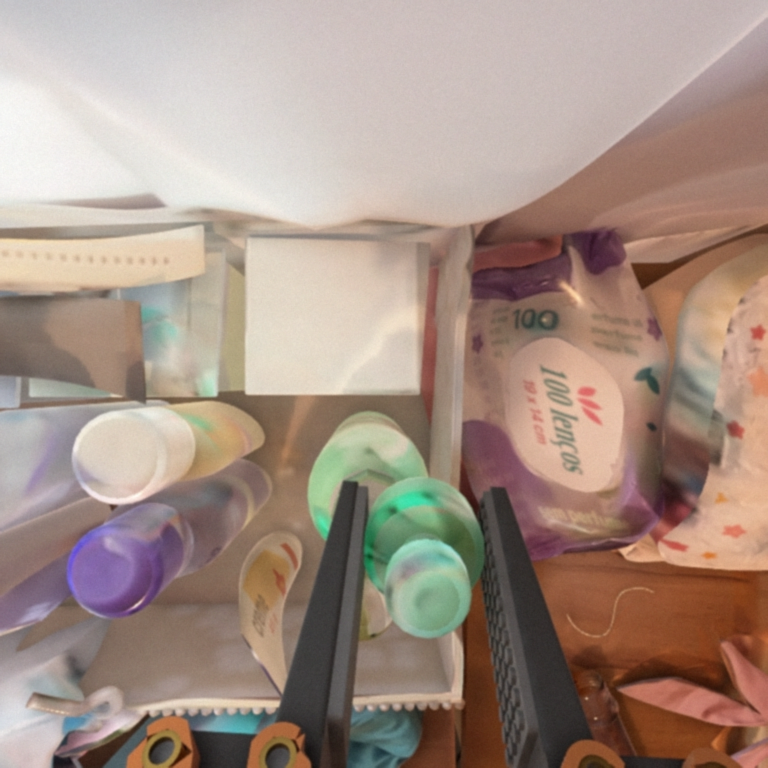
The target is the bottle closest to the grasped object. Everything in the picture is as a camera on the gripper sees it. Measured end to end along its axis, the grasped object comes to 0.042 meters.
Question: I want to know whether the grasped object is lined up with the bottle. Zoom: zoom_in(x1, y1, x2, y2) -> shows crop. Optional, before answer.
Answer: zoom_in(240, 380, 530, 670)
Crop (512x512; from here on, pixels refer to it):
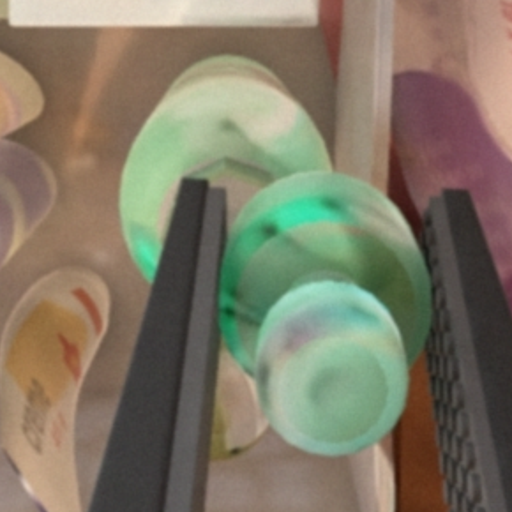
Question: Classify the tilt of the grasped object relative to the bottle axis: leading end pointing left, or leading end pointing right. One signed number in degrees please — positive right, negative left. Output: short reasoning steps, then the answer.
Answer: Leading end at [320, 266]
30 mm back along its center line: [328, 345]
If it were straight, that would be at [343, 330]
The difference has a component of 15.4 px left
At about 7.21 px/mm, that's 15.4 / 7.21 = 2.1 mm
Its rear end leans asin(2.1 / 30) = 4° that way, so its leading end points right
Final answer: 4
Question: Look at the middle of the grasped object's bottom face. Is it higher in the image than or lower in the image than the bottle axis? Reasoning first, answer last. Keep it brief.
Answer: Leading end at [320, 266], bottle at [229, 236]
Gap along the axis ≈ 28.8 mm
Pushed straight on, it lands at [305, 224]
Its miss has a component of 11.6 px up in the image
Scale that way ≈ 4.87 px/mm
Offset = 11.6 / 4.87 = 2.4 mm
Final answer: Higher
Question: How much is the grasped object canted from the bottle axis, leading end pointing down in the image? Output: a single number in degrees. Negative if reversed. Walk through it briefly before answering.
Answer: Leading end at [320, 266]
30 mm back along its center line: [328, 345]
If it were straight, that would be at [343, 330]
The difference has a component of 15.4 px down in the image
At about 7.24 px/mm, that's 15.4 / 7.24 = 2.1 mm
Its rear end leans asin(2.1 / 30) = 4° that way, so its leading end points up in the image
Final answer: -4
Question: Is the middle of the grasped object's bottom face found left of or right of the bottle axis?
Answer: Right
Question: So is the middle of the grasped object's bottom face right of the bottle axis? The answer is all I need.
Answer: Yes
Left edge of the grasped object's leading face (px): [223, 264]
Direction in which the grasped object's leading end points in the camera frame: [0.04, -0.07, 1.00]
